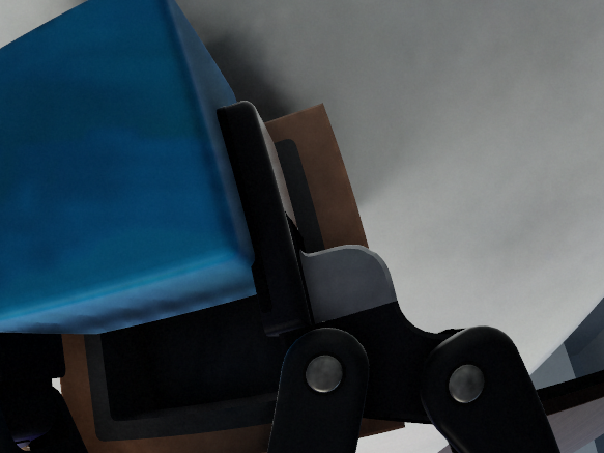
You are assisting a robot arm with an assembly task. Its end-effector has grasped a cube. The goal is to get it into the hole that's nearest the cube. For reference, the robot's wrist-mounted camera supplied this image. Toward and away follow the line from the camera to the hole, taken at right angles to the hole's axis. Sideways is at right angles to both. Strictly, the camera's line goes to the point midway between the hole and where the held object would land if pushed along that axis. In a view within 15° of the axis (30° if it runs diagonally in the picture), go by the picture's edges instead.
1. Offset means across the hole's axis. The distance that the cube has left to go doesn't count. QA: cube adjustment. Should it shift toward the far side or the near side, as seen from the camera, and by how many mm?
Near side, 15.5 mm
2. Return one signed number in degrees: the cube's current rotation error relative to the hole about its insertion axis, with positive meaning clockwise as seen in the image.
-2
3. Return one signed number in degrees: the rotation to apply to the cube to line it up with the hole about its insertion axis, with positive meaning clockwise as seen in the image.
2
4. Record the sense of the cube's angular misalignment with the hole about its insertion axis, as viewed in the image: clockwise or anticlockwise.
anticlockwise
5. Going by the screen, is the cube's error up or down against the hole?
The error is up on the screen.
